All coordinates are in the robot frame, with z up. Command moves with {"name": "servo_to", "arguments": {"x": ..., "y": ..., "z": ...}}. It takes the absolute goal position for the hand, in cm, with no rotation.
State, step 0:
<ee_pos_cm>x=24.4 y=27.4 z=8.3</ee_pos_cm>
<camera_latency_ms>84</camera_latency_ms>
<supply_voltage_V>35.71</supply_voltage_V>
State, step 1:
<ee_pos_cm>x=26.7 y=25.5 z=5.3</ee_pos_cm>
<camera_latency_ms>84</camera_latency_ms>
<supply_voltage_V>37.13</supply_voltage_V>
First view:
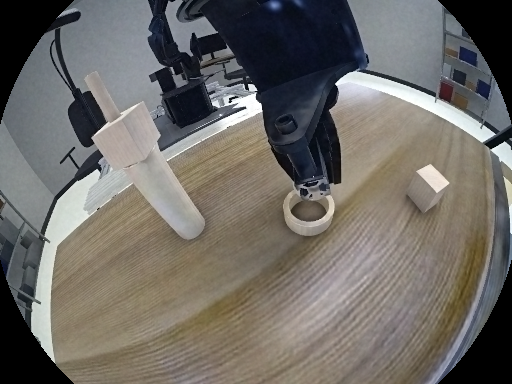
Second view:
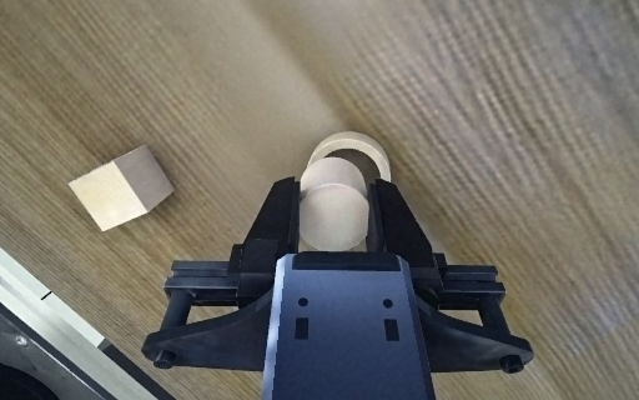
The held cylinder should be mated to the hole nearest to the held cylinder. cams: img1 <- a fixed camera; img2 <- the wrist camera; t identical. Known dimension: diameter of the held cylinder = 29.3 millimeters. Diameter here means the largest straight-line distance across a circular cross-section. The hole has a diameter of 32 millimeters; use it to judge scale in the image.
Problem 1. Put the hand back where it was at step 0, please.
{"name": "servo_to", "arguments": {"x": 24.4, "y": 27.4, "z": 8.3}}
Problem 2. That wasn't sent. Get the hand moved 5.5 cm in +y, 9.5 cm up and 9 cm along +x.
{"name": "servo_to", "arguments": {"x": 35.7, "y": 31.0, "z": 14.8}}
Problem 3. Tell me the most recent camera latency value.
84 ms
